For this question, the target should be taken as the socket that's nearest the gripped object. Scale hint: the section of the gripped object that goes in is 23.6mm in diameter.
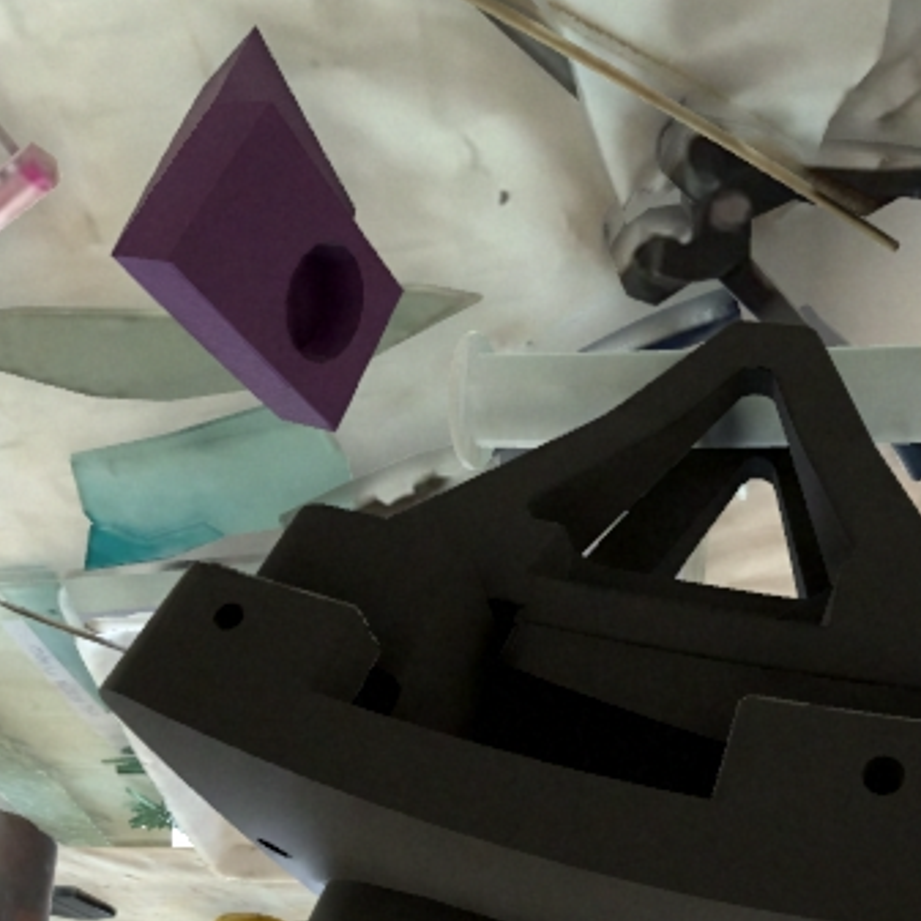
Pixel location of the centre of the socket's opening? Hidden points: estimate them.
(326, 302)
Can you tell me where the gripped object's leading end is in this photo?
(470, 400)
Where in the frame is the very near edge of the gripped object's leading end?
(446, 397)
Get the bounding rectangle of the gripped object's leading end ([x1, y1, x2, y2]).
[447, 332, 491, 469]
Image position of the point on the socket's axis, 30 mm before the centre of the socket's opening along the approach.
(449, 319)
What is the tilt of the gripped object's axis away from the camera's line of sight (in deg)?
71°
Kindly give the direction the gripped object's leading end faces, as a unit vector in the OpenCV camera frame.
[-0.98, 0.03, 0.21]
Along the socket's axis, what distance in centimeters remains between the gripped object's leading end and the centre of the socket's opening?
4.18 cm
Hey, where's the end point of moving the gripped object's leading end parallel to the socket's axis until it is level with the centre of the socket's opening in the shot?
(290, 366)
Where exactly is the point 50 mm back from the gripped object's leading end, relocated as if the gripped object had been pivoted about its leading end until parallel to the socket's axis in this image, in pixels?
(756, 449)
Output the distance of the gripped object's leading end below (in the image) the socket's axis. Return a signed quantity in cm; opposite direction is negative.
1.37
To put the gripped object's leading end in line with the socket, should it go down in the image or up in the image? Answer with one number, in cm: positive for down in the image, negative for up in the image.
-1.37
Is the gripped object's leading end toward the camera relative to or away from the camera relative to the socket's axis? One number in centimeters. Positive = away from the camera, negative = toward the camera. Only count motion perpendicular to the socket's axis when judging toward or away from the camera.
-0.82
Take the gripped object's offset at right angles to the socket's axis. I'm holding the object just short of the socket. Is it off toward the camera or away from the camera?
It's off toward the camera.
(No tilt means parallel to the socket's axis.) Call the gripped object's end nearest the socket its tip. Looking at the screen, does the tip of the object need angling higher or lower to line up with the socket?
Higher
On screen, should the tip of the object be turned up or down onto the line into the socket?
up
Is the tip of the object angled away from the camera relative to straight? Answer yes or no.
no
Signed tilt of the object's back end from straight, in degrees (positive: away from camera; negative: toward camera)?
+11°
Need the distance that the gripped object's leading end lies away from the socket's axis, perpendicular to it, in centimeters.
1.60 cm
